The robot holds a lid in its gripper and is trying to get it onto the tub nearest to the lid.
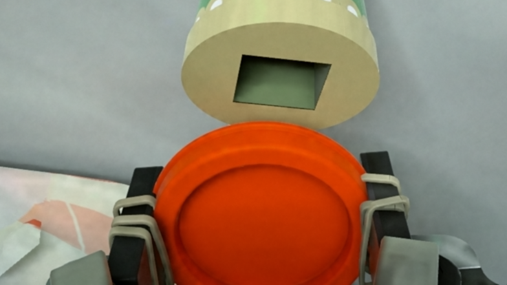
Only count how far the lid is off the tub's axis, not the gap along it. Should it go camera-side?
Yes.
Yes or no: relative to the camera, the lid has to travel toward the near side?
Yes
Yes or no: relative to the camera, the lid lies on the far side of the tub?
Yes
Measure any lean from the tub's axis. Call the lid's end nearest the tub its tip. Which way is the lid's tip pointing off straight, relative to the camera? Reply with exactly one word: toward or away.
away
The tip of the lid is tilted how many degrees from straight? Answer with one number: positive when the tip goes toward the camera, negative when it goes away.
-27°
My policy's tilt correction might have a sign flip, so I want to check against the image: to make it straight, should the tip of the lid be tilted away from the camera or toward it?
The tip should be tilted toward the camera.
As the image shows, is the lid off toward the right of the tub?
No
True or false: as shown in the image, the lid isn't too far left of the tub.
False
